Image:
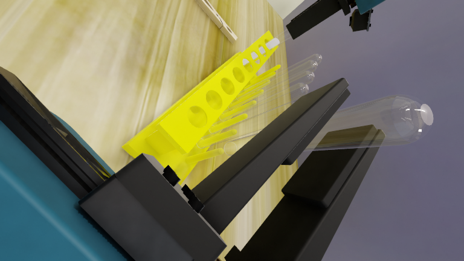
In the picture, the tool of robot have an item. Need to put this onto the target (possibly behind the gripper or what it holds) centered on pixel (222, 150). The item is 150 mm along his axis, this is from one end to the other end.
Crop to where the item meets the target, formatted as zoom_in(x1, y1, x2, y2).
zoom_in(180, 100, 280, 200)
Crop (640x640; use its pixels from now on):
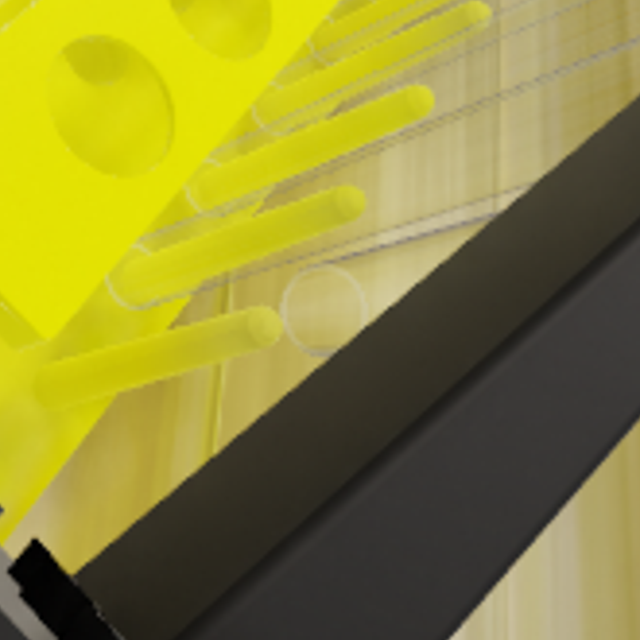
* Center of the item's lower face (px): [324, 310]
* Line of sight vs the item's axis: 20°
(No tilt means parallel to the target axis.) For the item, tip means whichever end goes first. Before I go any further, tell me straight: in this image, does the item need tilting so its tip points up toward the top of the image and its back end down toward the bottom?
No
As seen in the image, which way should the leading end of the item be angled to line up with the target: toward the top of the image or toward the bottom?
bottom
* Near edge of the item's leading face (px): [281, 322]
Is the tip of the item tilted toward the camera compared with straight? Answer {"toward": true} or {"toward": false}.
{"toward": false}
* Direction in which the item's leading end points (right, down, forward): [-0.35, 0.15, 0.92]
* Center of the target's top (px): [275, 323]
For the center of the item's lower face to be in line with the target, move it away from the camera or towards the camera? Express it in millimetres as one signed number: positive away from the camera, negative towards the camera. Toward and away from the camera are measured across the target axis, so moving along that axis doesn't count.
-7
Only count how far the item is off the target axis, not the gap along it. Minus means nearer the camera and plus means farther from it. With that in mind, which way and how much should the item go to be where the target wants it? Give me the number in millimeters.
-7 mm
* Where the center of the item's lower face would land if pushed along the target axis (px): [306, 315]
